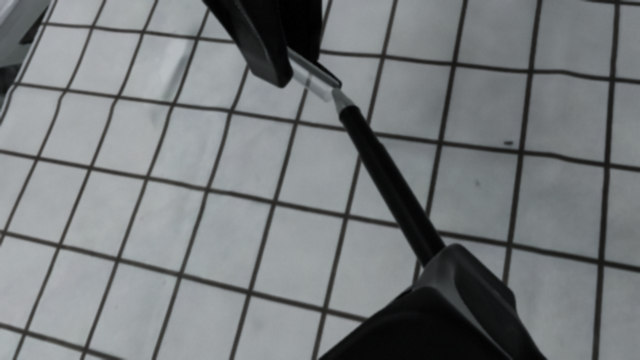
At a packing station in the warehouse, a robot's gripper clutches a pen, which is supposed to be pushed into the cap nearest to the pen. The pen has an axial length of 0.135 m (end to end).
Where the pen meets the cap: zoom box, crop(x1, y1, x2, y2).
crop(290, 30, 420, 160)
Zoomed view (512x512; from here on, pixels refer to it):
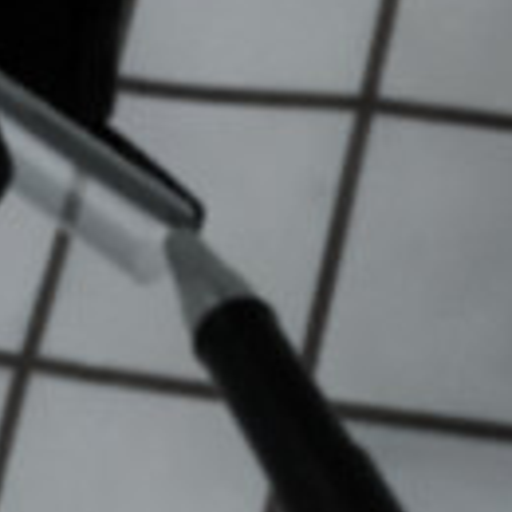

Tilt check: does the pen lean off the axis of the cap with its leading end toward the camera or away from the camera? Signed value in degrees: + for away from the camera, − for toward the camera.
24

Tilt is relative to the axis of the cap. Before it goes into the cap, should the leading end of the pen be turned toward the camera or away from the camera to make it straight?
toward

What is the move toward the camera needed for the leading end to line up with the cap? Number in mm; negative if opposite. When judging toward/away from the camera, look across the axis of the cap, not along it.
-6.0

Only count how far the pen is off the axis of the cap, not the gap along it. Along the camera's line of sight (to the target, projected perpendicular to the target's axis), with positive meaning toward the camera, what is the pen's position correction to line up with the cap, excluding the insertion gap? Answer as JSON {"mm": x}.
{"mm": -6.0}

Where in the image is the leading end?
(178, 240)

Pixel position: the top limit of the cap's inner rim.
(189, 208)

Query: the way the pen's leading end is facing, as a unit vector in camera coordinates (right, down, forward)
[-0.32, -0.69, 0.64]

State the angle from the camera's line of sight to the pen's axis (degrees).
41°

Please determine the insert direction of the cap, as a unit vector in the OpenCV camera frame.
[-0.72, -0.59, 0.37]

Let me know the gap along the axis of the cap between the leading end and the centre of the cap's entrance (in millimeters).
4.0 mm

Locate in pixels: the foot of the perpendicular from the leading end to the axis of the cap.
(193, 265)

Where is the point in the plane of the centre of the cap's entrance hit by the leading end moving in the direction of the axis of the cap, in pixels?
(149, 219)
